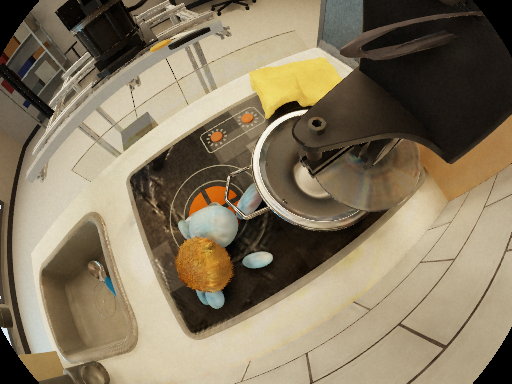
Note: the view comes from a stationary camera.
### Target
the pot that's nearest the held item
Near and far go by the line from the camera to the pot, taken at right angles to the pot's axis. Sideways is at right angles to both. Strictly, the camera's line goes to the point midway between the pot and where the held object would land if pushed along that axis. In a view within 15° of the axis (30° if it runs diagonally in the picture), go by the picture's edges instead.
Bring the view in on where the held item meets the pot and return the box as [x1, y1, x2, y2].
[190, 20, 490, 320]
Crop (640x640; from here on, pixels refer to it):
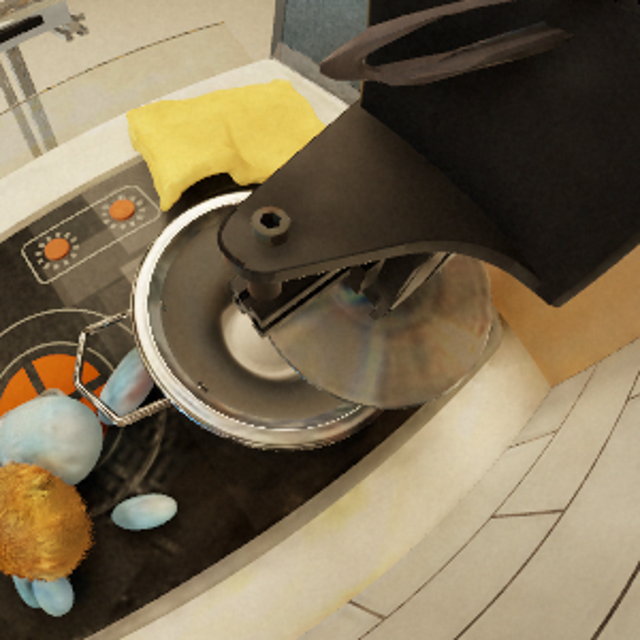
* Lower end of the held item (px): (378, 276)
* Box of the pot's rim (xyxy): [152, 202, 398, 426]
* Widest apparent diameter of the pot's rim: 251 px
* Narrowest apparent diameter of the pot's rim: 219 px
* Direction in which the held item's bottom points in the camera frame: [0.28, 0.24, 0.93]
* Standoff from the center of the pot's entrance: 18.3 mm
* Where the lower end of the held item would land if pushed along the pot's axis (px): (361, 304)
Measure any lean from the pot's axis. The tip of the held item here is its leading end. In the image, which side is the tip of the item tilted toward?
Right
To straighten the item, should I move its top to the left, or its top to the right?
Top to the right
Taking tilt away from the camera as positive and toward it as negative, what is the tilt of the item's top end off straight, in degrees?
-9°
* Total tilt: 10°
